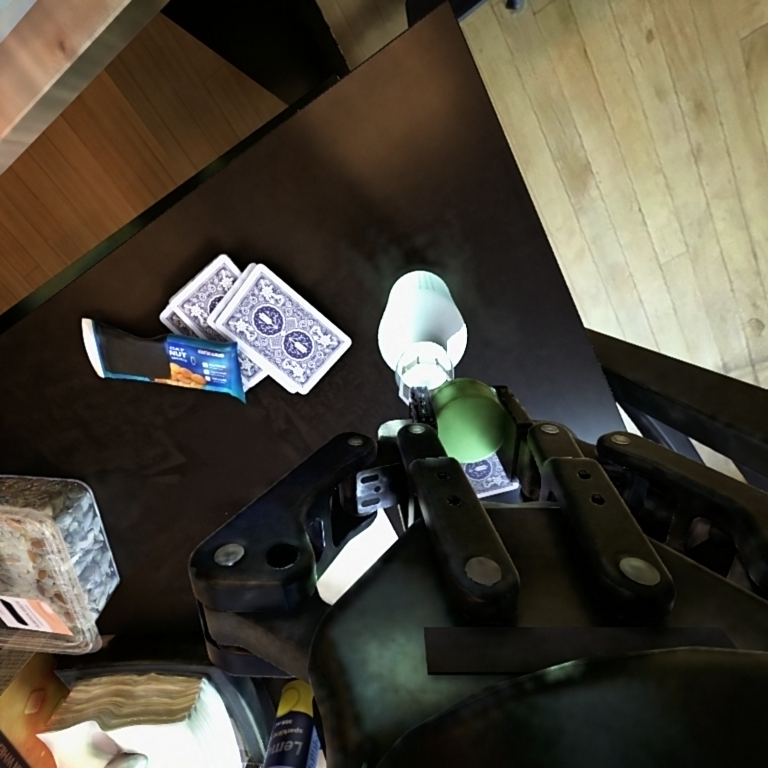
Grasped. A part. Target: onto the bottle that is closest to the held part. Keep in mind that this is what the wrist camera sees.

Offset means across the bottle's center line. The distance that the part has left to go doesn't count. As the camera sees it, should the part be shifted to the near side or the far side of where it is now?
the near side
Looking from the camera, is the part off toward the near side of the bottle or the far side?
Far side
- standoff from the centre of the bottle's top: 11.7 mm
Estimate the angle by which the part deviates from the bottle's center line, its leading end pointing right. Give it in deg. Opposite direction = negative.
-4
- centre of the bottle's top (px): (425, 388)
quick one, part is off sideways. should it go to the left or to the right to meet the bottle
to the left
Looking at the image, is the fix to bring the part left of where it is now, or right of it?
The fix is to bring it left.
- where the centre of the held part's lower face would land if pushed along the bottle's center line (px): (458, 397)
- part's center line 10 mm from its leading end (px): (466, 423)
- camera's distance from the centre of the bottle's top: 17.0 cm
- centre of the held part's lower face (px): (461, 411)
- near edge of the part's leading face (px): (457, 378)
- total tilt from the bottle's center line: 4°
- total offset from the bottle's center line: 14.3 mm
